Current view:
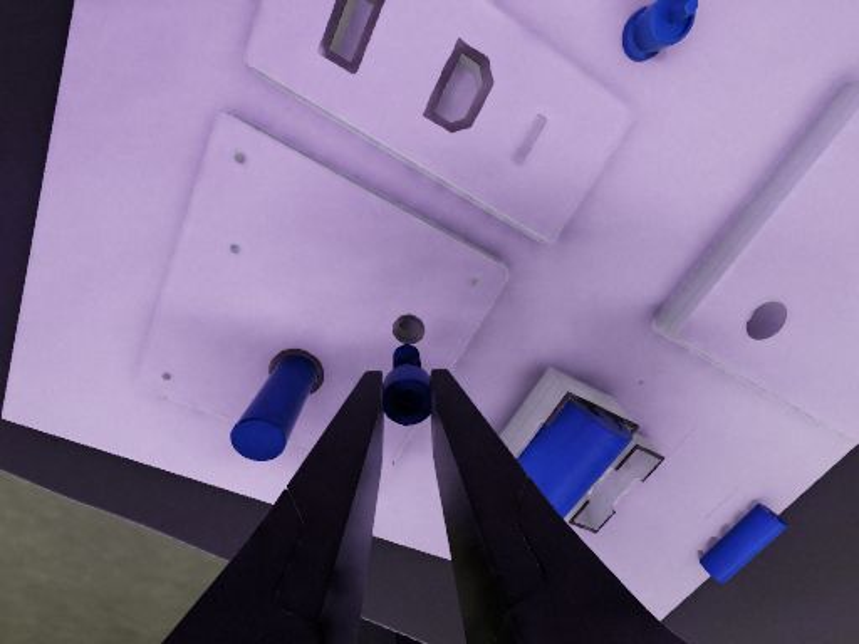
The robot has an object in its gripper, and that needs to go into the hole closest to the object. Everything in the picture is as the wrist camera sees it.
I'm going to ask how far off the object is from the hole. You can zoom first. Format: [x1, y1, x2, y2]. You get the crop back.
[330, 280, 510, 460]
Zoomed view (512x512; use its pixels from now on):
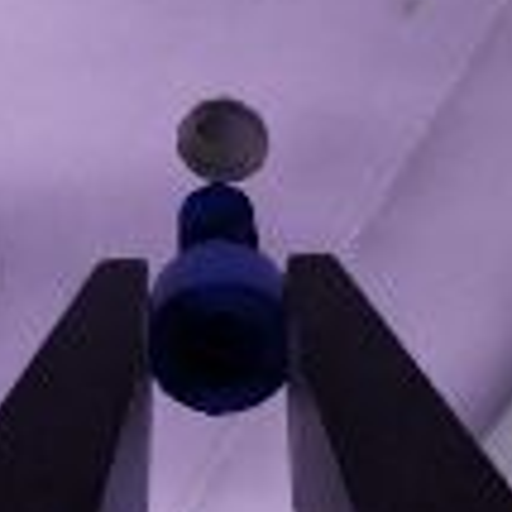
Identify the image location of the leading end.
[216, 215]
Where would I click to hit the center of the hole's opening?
[223, 141]
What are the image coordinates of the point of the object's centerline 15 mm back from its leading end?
[217, 277]
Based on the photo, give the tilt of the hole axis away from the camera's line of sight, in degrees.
22°
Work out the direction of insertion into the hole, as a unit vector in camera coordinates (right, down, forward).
[-0.07, -0.36, 0.93]
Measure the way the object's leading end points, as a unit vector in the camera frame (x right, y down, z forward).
[-0.06, -0.31, 0.95]
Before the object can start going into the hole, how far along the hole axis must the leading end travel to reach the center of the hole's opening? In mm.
30.4 mm
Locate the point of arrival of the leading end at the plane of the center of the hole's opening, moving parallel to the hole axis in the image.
[215, 117]
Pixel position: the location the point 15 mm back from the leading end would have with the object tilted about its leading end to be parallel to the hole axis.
[218, 285]
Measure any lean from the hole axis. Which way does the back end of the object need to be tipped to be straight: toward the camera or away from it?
The back end needs to be tipped away from the camera.
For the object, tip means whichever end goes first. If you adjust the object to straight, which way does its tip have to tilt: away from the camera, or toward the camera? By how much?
Toward the camera, 3 degrees
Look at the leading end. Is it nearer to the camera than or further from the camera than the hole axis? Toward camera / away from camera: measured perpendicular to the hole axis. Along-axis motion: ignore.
nearer
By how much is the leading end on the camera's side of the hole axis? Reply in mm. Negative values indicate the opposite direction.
3.7
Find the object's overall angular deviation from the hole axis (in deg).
3°
